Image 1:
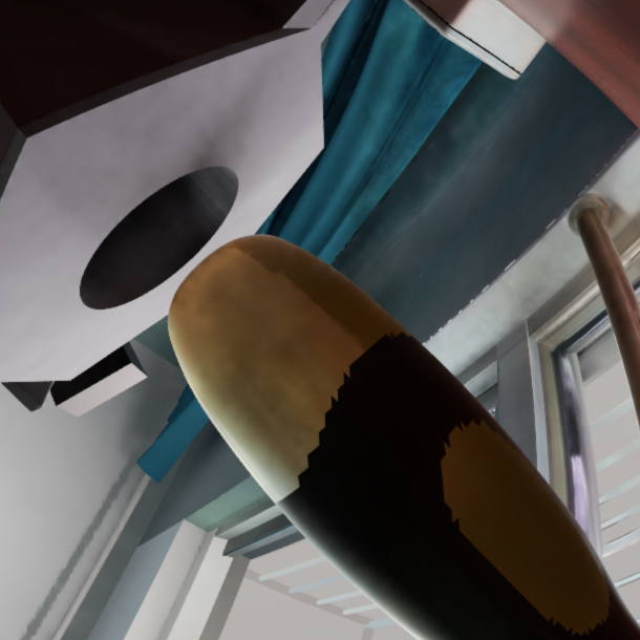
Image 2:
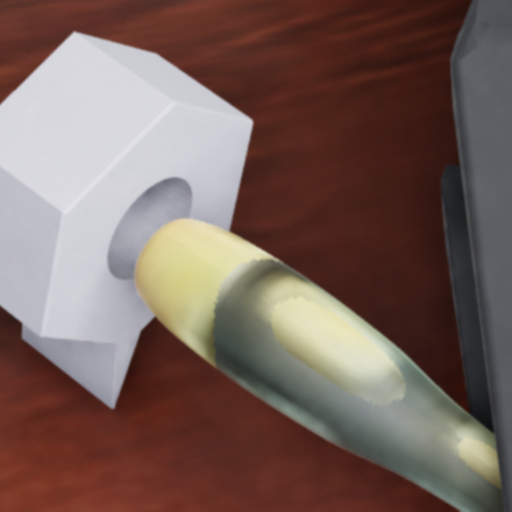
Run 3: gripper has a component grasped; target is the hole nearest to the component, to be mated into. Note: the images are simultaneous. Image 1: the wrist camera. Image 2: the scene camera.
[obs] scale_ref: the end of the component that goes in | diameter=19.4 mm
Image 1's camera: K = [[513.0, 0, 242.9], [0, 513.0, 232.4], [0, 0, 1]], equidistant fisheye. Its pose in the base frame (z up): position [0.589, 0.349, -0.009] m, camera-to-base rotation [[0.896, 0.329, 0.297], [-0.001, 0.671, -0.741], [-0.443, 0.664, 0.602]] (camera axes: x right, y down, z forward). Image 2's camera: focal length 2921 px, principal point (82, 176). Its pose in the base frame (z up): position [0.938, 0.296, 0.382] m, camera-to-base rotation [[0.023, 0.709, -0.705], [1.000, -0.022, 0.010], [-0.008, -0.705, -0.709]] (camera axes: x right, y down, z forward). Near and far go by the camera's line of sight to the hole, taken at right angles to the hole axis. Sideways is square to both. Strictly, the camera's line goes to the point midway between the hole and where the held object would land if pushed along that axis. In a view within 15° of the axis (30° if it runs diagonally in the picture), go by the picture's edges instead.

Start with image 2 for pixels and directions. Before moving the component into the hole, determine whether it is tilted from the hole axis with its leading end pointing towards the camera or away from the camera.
towards

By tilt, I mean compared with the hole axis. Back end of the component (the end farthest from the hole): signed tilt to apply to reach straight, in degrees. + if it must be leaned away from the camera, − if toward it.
-6°

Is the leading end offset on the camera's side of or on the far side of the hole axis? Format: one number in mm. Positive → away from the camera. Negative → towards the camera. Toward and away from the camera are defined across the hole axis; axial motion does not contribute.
-3.4

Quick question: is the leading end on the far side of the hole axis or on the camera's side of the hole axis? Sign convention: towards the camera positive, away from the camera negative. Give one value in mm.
3.4

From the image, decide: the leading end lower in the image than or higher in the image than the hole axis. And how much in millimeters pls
lower, 2.4 mm

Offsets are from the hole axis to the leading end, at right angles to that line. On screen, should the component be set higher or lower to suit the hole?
higher
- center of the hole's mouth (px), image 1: (163, 242)
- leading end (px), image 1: (210, 270)
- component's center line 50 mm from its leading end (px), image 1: (534, 613)
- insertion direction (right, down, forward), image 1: [-0.66, -0.70, 0.28]
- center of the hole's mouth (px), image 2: (150, 228)
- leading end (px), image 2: (152, 248)
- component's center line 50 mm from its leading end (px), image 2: (389, 412)
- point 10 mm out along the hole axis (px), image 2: (192, 259)
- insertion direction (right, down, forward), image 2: [-0.69, -0.51, 0.51]
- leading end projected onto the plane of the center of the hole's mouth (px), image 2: (134, 234)
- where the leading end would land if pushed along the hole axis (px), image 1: (184, 241)

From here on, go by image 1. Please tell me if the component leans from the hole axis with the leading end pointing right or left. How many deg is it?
0°

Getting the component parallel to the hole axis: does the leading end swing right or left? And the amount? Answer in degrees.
0°
